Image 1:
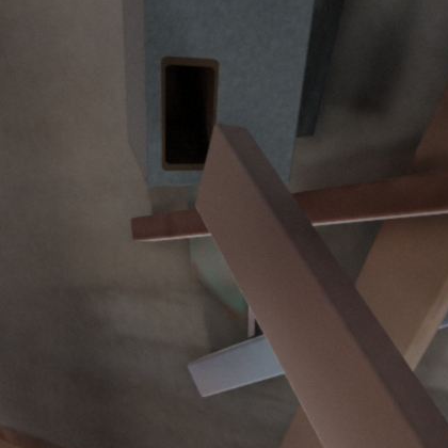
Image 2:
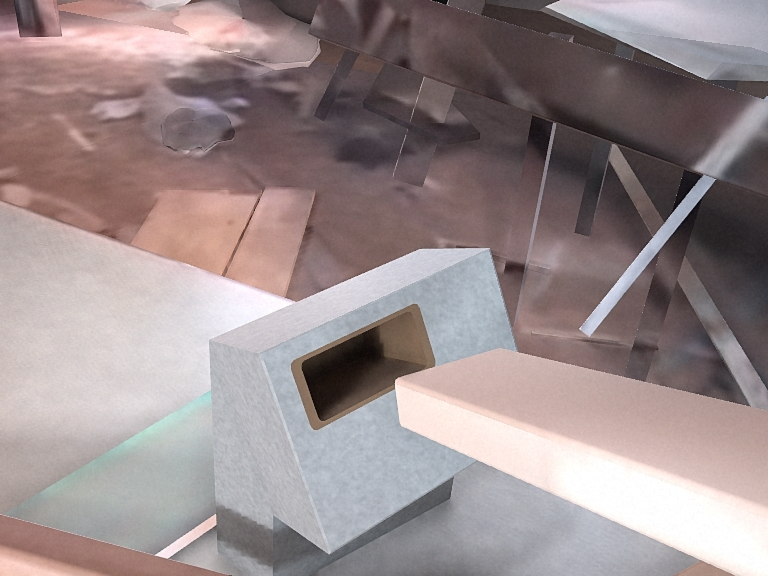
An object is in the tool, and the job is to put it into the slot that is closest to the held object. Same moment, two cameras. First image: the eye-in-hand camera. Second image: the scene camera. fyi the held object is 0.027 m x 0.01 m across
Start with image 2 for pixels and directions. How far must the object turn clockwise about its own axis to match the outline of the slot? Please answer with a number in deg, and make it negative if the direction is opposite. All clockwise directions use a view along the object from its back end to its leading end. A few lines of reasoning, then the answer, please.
Across its leading end, its midline runs from x=451, y=362 to x=456, y=409
Matched to the slot, that would run from x=447, y=363 to x=459, y=408
So it's rolled about 10° clockwise
Answer: -10
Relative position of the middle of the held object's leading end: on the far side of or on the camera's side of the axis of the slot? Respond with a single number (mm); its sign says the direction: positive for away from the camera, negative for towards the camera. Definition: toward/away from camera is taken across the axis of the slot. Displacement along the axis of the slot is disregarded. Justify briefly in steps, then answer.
Image 2: leading end at x=453, y=385, slot at x=367, y=364
Image 1: leading end at x=220, y=168, slot at x=189, y=117
Let g be the gap along the axis, d the offset away from image 2's camera, and s the offset downward in image 2
s ≈ 0.2 mm
In image 2 it looks 18.0 mm out along the axis: 0.52 g + 0.85 d = 18.0
In image 1 it looks 15.8 mm out along the axis: 0.47 g - 0.36 d + 0.81 s = 15.8
Solving: g = 33.7 mm, d = 0.6 mm
Answer: 0.6
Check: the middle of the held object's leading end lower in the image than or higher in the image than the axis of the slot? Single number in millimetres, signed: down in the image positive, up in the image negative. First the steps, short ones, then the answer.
Leading end at x=453, y=385, slot at x=367, y=364
Gap along the axis ≈ 33.8 mm
Pushed straight in, it lands at x=368, y=365
Its miss has a component of 0.7 px down in the image
Scale that way ≈ 4.21 px/mm
Offset = 0.7 / 4.21 = 0.2 mm
Answer: 0.2
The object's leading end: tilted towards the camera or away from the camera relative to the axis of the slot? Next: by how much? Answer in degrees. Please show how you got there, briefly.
Leading end at x=453, y=385
50 mm back along its center line: x=652, y=450
If it were straight, that would be at x=658, y=434
The difference has a component of 2.2 px towards the camera
At about 4.46 px/mm, that's 2.2 / 4.46 = 0.5 mm
Its back end leans asin(0.5 / 50) = 1° that way, so its leading end points away from the camera
Answer: away, 1 degree
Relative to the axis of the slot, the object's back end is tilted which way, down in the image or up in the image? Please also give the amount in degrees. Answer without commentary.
down, 3 degrees
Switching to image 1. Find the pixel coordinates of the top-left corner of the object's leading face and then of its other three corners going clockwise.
x=214, y=122, x=248, y=128, x=225, y=209, x=194, y=206
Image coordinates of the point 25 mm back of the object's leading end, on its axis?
x=249, y=217
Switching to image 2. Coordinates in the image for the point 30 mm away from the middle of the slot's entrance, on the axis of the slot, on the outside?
x=441, y=382
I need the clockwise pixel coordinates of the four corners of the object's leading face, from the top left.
x=394, y=378, x=503, y=346, x=508, y=392, x=400, y=428
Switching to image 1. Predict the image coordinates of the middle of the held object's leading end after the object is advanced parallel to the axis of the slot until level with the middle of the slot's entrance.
x=190, y=116
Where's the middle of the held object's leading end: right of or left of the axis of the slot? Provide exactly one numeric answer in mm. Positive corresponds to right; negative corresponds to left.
0.4
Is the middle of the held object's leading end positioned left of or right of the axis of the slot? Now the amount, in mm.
right, 0.4 mm
